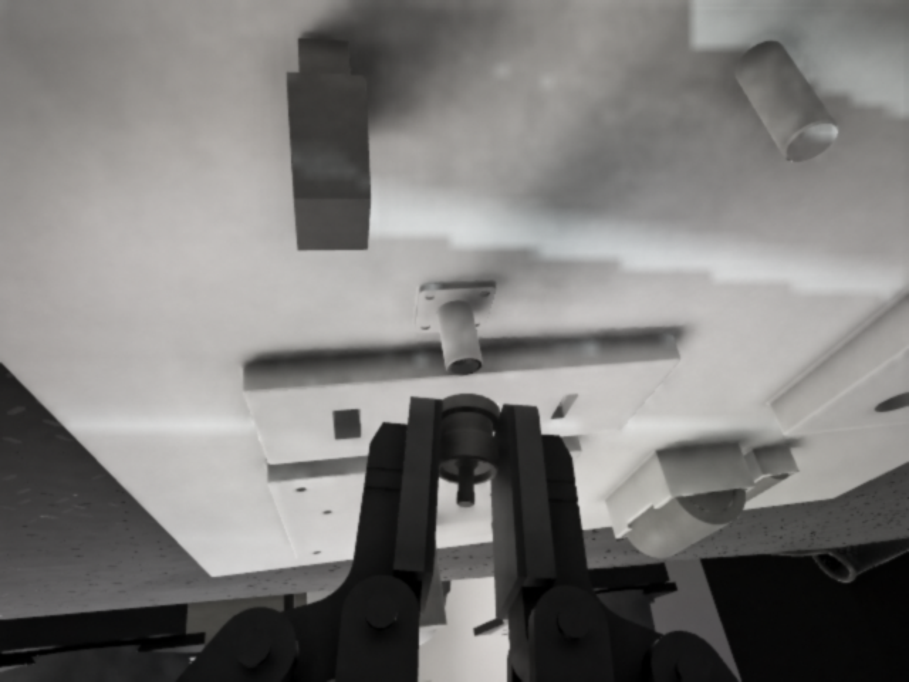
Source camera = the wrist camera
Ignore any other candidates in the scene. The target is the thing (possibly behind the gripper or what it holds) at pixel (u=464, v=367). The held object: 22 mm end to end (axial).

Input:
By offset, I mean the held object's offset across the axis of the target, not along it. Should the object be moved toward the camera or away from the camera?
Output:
toward the camera
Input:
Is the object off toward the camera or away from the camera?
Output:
away from the camera
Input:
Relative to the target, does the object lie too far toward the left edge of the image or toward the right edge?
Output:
It lies too far toward the left edge.
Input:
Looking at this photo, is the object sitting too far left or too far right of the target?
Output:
It's sitting too far left.
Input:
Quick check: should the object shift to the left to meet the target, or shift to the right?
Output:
It should shift to the right.
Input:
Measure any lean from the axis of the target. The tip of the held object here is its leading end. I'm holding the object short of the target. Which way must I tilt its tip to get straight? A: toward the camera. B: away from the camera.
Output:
A
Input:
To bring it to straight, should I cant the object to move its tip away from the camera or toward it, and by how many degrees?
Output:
Tip toward the camera, 8°
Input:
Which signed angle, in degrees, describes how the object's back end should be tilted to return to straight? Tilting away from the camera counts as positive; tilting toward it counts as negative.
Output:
+8°
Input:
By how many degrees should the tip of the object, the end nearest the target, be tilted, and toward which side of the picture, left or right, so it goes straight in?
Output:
9° to the left
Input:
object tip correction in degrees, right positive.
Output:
-9
